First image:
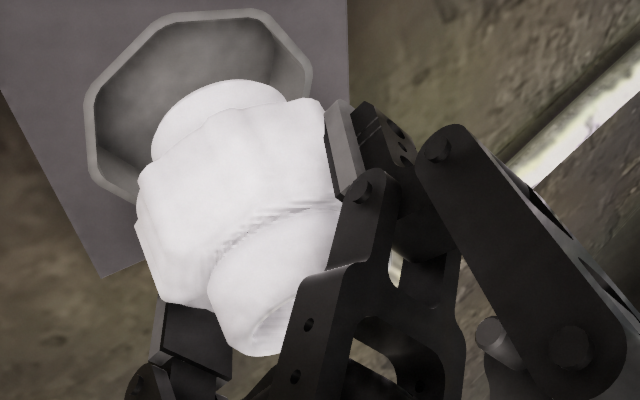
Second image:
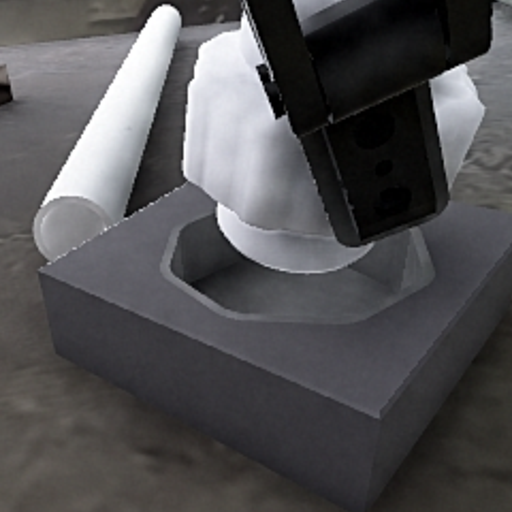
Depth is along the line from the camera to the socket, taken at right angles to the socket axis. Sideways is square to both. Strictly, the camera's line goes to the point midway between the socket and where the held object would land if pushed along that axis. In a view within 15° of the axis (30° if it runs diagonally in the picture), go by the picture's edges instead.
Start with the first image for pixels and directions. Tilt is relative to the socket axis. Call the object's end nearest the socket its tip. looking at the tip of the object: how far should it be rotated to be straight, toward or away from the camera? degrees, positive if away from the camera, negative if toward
+10°
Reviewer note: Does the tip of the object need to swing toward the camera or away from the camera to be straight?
The tip needs to swing 10° away from the camera.
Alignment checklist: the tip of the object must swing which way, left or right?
left
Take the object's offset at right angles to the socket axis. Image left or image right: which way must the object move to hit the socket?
Image left
